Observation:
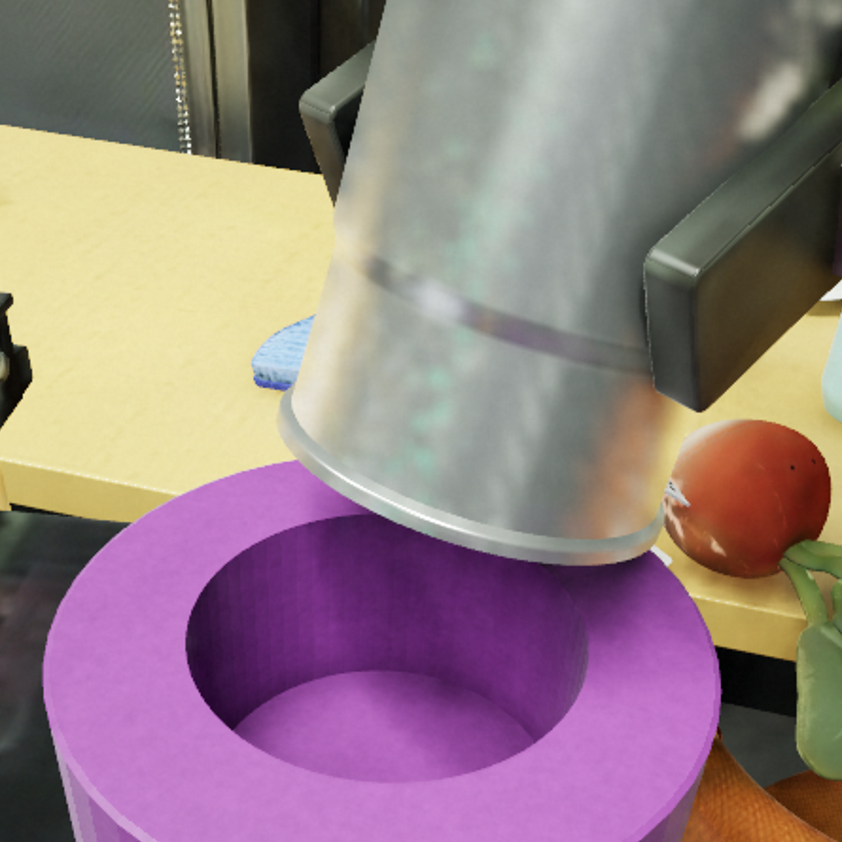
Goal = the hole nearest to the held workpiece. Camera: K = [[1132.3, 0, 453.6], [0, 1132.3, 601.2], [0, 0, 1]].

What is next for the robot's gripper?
Swing the held workpiece's upper end 12° left and 12° closer to the camera, pivoting on its lower end. Move the held workpiece 10 mm left and 15 mm closer to the camera. Then push it straight in.

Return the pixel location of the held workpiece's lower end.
(472, 463)

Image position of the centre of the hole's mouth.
(390, 630)

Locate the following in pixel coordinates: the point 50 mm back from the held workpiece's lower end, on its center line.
(588, 105)

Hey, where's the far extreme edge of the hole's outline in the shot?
(402, 514)

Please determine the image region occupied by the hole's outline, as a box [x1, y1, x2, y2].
[186, 513, 588, 782]

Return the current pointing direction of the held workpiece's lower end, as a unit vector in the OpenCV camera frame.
[-0.28, 0.84, 0.46]

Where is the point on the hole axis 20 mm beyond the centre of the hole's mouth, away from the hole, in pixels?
(395, 519)

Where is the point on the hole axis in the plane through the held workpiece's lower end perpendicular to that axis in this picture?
(395, 518)

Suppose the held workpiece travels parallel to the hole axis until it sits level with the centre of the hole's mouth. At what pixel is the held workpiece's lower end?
(461, 572)

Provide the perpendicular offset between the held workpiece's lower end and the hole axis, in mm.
18 mm
